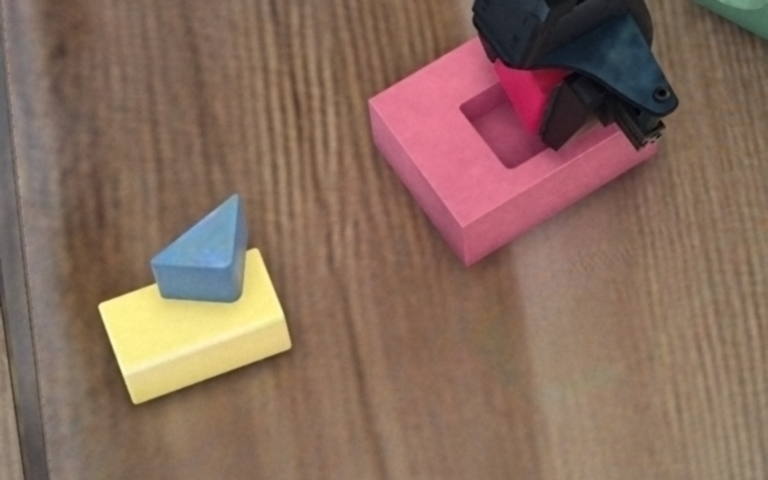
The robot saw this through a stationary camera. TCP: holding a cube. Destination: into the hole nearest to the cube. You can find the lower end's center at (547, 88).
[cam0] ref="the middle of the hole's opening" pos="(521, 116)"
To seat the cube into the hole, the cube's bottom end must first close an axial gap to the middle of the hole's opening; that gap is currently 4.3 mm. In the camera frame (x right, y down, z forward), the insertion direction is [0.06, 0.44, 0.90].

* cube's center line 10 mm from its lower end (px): (553, 75)
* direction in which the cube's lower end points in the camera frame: [-0.14, 0.41, 0.90]
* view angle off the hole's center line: 28°
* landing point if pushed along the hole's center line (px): (547, 94)

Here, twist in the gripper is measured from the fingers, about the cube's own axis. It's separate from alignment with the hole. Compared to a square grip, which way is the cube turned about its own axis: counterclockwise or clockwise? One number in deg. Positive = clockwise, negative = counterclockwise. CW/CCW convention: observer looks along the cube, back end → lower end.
10

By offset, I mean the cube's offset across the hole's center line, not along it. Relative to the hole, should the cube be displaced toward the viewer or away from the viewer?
Toward the viewer

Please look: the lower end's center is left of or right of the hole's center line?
right

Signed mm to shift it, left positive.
9.7 mm

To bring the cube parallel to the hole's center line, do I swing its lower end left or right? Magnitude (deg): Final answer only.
right, 12°

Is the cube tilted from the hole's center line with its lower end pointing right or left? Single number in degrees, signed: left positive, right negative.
12

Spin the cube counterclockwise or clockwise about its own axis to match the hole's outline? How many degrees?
counterclockwise, 7°
